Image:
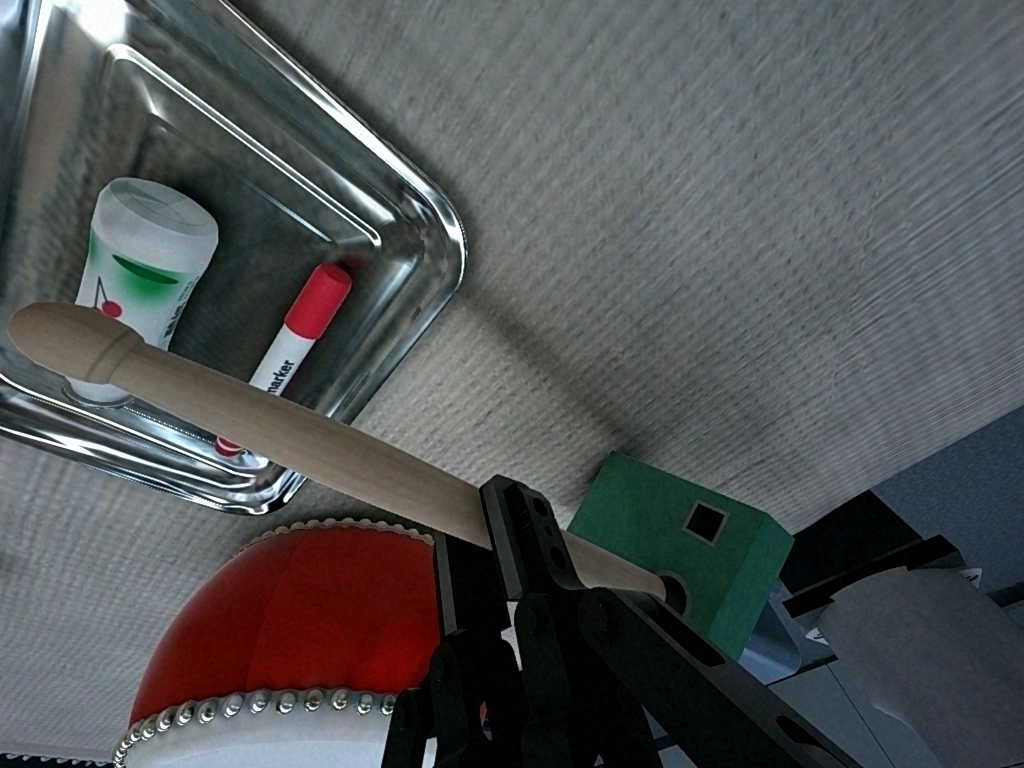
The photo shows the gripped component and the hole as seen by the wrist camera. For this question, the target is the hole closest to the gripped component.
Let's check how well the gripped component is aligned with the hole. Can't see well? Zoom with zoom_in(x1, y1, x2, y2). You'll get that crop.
zoom_in(590, 500, 740, 650)
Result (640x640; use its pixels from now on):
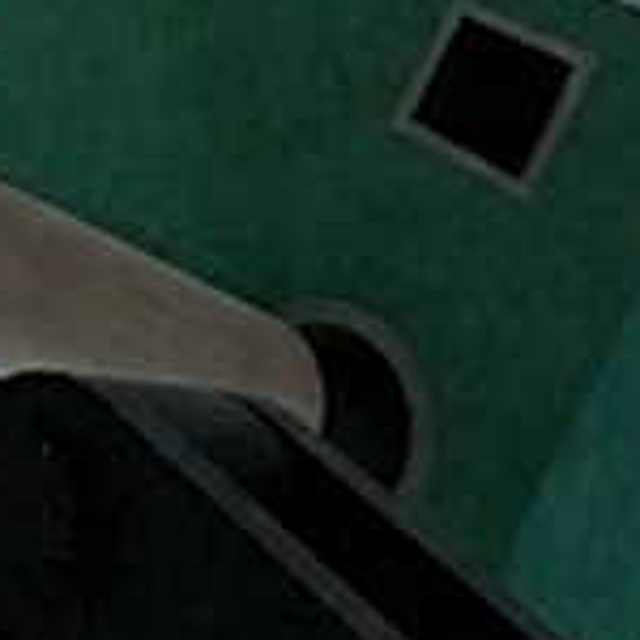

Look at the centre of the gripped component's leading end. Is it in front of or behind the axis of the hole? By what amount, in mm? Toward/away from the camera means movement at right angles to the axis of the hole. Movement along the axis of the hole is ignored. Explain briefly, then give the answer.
Leading end at [262, 394], hole at [322, 419]
Gap along the axis ≈ 7.3 mm
Pushed straight in, it lands at [295, 412]
Its miss has a component of 27.7 px away from the viewer
Scale that way ≈ 8.21 px/mm
Offset = 27.7 / 8.21 = 3.4 mm
Answer: 3.4 mm behind

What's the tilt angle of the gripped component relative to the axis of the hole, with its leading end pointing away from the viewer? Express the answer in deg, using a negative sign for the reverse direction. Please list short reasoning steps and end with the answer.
If it were straight, the gripped component would be seen about 33° from end-on
It's seen about 28° from end-on
Its rear end leans 33 - 28 = 5° toward the viewer, so its leading end points away from the viewer
Answer: 5
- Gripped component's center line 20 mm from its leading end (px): [175, 356]
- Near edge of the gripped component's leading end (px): [326, 429]
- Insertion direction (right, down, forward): [0.72, 0.55, 0.43]
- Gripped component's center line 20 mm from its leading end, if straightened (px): [166, 341]
